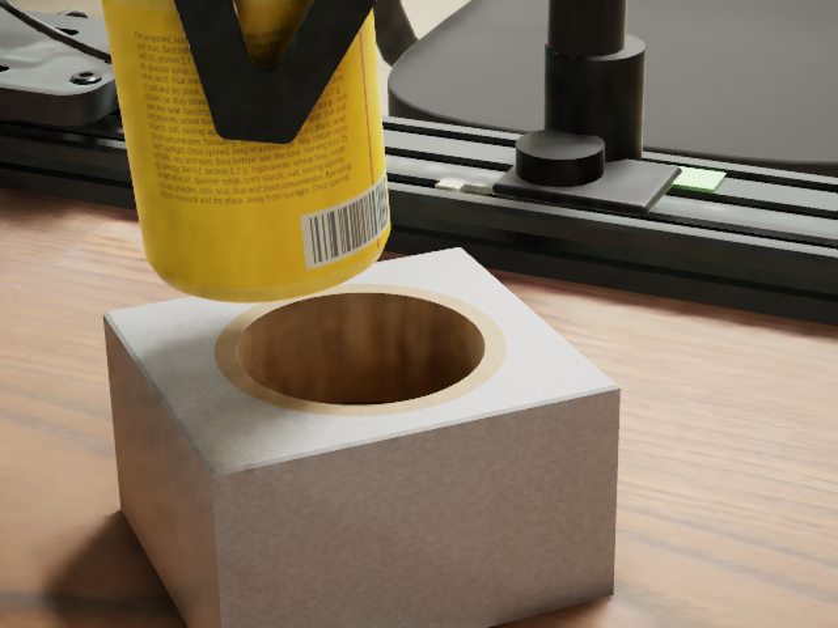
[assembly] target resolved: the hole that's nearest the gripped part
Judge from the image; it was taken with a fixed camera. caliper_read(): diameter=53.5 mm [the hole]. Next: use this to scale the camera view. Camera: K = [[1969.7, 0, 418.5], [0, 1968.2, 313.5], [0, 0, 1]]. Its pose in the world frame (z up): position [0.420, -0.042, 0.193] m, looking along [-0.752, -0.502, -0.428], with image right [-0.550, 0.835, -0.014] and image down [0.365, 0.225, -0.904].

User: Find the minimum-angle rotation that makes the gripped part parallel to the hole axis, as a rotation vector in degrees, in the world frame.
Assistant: [-4, -2, 0]
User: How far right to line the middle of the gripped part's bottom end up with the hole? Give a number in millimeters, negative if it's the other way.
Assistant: 18
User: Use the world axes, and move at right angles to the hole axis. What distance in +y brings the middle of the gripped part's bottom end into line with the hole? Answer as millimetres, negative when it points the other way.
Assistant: 15
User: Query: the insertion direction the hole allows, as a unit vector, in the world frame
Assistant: [0.00, 0.00, -1.00]
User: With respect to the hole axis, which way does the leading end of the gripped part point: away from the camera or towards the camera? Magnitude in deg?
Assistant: Towards, 1°
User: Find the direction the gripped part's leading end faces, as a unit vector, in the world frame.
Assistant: [-0.03, 0.06, -1.00]
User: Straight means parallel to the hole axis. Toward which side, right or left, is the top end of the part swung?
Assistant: left
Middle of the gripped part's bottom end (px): x=270, y=259
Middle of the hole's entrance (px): x=360, y=345
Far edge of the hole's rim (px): x=356, y=292
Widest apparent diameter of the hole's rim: 249 px
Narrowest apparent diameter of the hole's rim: 113 px
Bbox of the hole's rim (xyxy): [235, 292, 484, 404]
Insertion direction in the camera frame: [0.01, 0.90, 0.43]
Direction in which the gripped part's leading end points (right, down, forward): [0.08, 0.90, 0.42]
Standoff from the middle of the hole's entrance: 20 mm
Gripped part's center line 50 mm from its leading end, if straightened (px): x=258, y=23
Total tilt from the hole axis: 4°
